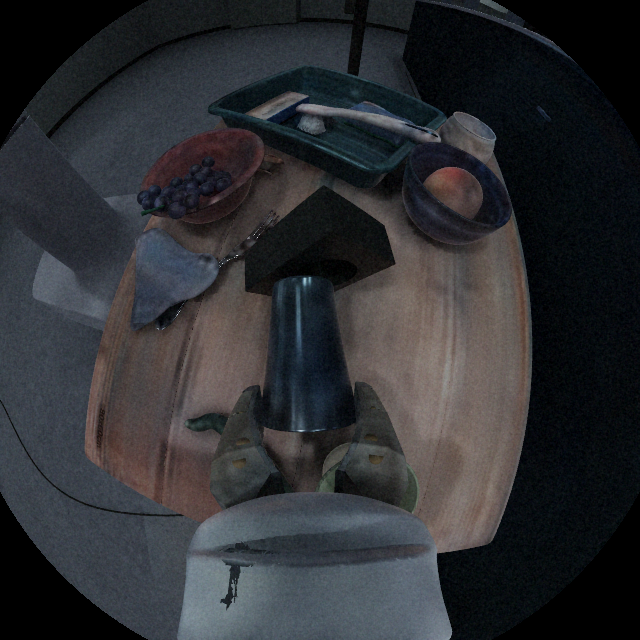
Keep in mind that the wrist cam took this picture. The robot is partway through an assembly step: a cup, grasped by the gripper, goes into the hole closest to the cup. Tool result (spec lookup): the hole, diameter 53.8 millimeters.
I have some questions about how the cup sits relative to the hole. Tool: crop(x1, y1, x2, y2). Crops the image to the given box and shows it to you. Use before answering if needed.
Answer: crop(140, 210, 390, 460)
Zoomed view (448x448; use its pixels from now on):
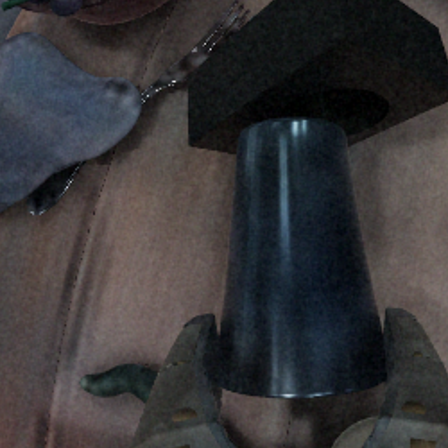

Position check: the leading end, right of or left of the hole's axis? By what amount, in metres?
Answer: left, 0.0190 m

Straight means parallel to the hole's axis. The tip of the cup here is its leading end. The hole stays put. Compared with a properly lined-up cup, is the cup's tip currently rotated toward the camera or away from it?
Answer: The tip is rotated 4.1° toward the camera.
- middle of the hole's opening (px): [332, 117]
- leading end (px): [292, 133]
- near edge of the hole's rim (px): [331, 89]
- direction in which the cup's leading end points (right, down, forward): [-0.04, -0.98, 0.18]
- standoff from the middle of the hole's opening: 0.0068 m
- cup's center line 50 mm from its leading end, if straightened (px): [305, 243]
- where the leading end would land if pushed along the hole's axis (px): [290, 120]
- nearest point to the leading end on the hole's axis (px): [334, 130]
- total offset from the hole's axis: 0.0192 m
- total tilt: 6.6°
